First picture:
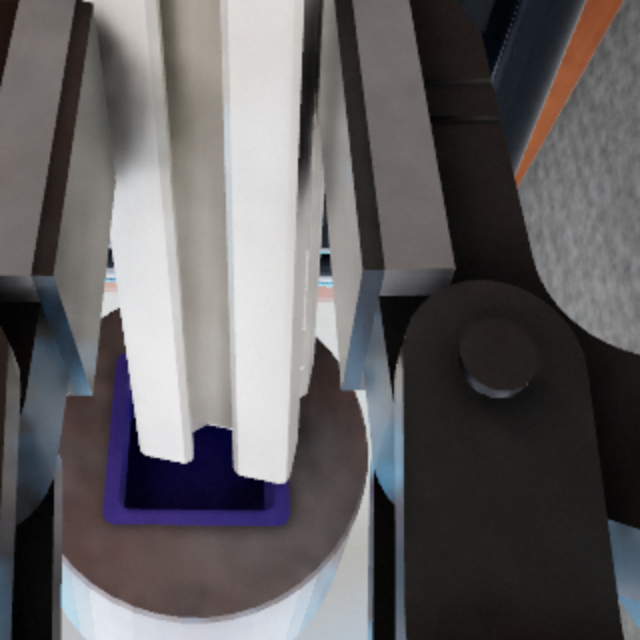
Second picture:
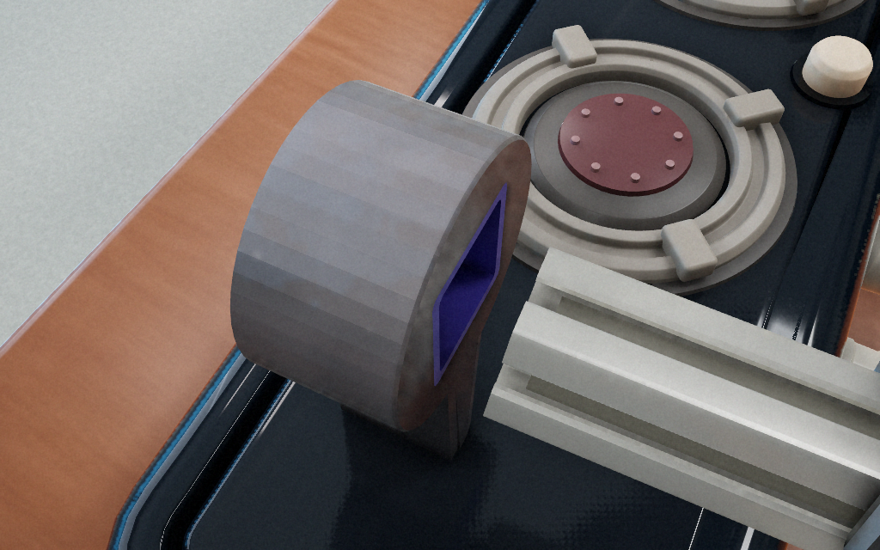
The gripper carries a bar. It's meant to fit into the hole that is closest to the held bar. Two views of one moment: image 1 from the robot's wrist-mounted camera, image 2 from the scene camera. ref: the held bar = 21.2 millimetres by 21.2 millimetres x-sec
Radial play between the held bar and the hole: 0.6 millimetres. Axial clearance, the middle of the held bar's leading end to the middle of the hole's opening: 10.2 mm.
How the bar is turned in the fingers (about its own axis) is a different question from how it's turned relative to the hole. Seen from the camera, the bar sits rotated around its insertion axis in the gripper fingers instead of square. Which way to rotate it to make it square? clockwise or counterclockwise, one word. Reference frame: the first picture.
counterclockwise
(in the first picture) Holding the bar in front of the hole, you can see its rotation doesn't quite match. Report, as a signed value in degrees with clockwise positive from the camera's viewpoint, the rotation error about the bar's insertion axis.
+14 degrees
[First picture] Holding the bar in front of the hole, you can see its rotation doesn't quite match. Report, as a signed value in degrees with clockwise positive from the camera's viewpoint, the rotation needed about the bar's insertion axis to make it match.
-14 degrees
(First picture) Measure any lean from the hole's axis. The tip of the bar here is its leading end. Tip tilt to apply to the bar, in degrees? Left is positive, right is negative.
+4°
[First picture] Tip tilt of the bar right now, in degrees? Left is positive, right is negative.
-4°
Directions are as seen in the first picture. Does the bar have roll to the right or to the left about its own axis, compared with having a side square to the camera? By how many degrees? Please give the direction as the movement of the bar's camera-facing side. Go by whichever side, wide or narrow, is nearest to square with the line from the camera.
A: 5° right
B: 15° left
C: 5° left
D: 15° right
B
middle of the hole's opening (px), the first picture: (198, 434)
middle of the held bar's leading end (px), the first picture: (229, 401)
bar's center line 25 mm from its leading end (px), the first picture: (226, 290)
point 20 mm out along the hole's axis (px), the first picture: (203, 367)
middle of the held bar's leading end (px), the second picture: (516, 331)
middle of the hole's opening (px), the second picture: (469, 287)
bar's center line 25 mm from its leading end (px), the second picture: (667, 391)
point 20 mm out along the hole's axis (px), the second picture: (584, 333)
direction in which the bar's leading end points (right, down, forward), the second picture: [-0.92, -0.36, 0.14]
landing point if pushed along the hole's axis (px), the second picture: (458, 307)
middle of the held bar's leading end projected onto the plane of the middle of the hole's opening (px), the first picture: (226, 433)
